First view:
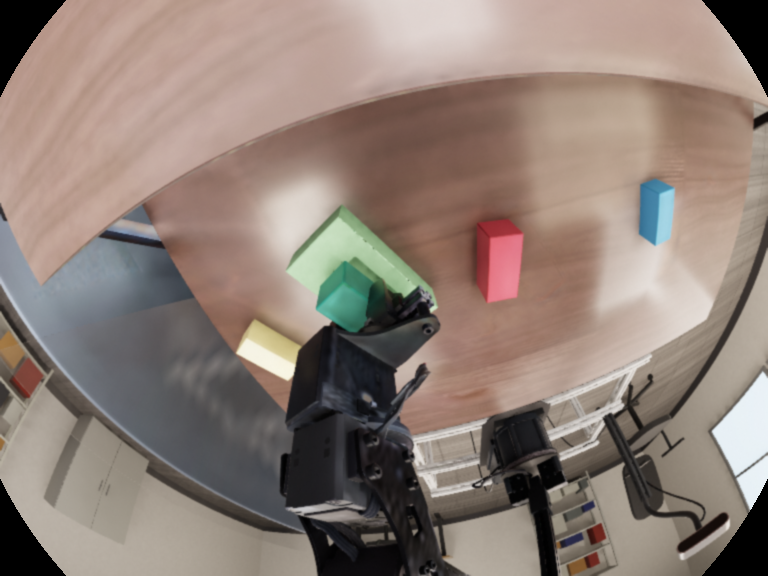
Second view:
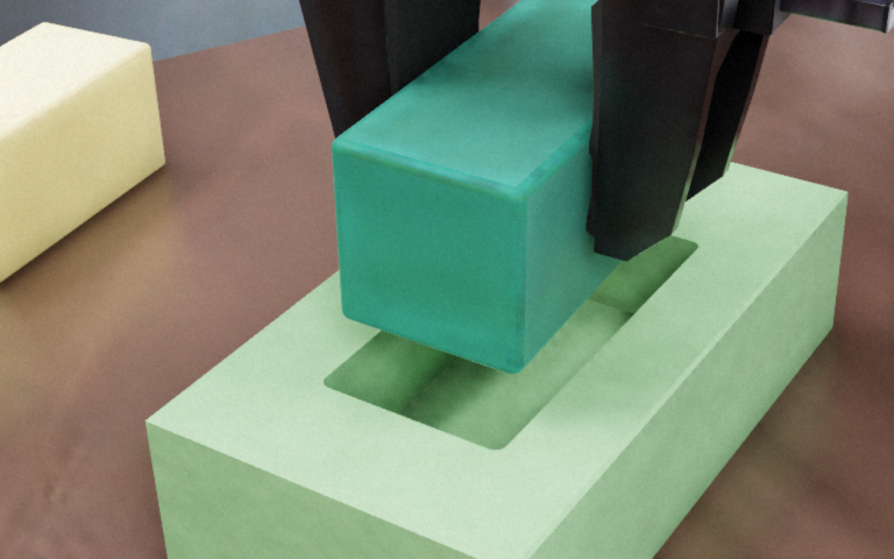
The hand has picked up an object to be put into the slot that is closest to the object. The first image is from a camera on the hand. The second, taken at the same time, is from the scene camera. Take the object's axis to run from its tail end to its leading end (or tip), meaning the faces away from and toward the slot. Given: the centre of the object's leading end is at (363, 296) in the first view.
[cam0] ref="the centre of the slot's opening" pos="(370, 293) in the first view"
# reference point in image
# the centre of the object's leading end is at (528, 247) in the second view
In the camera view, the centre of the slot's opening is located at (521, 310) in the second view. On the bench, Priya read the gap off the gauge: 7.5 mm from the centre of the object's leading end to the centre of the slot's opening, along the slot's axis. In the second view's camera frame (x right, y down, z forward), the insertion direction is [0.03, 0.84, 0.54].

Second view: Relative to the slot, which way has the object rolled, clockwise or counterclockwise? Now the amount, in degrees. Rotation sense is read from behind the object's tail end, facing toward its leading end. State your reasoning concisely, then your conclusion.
Across its leading end, its midline runs from (445, 222) to (616, 273)
Matched to the slot, that would run from (447, 220) to (614, 275)
So it's rolled about 2° counterclockwise
=> Counterclockwise, 2 degrees

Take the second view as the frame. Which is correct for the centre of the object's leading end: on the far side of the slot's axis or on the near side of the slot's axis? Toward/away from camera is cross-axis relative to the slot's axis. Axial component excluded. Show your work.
The second view: leading end at (528, 247), slot at (521, 310)
The first view: leading end at (363, 296), slot at (370, 293)
Let g be the gap along the axis, d the offset away from the second view's camera, and s the offset to the right in the second view
s ≈ 1.2 mm
In the second view it looks 9.5 mm out along the axis: 0.83 g + 0.55 d = 9.5
In the first view it looks -5.3 mm across the axis (right is positive): -0.96 d + 0.27 s = -5.3
Solving: g = 7.6 mm, d = 5.9 mm
=> Far side

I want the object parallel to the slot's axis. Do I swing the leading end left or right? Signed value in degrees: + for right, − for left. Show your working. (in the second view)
Leading end at (528, 247)
20 mm back along its center line: (531, 129)
If it were straight, that would be at (528, 128)
The difference has a component of 2.7 px right
At about 6.96 px/mm, that's 2.7 / 6.96 = 0.4 mm
Its tail end leans asin(0.4 / 20) = 1° that way, so its leading end points left
=> 1

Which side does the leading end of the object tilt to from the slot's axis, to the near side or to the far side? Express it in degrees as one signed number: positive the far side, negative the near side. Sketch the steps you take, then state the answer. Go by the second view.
If it were straight, the object would be seen about 59° from end-on
It's seen about 58° from end-on
Its tail end leans 59 - 58 = 1° to the near side, so its leading end points to the far side
=> 1

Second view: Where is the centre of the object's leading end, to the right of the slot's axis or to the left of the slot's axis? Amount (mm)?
Right, 1.2 mm

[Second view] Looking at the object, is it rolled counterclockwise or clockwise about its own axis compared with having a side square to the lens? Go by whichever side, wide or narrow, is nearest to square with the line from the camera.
Clockwise

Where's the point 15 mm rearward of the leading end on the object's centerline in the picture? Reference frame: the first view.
(364, 308)

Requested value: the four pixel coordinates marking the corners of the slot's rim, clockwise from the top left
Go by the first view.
(327, 281), (355, 255), (411, 304), (384, 325)

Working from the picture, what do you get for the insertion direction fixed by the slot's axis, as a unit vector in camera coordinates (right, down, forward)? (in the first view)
[-0.05, -0.56, 0.83]

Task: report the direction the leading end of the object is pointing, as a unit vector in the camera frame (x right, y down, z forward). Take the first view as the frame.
[-0.07, -0.55, 0.83]

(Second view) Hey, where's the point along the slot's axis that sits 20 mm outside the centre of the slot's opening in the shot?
(520, 193)

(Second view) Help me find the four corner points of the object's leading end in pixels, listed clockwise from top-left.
(336, 319), (537, 140), (698, 182), (517, 381)

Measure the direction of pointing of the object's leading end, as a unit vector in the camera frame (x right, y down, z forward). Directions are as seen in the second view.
[0.01, 0.84, 0.55]

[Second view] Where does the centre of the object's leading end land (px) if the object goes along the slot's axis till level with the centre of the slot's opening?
(529, 289)

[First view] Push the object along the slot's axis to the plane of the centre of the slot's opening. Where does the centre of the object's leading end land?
(363, 290)
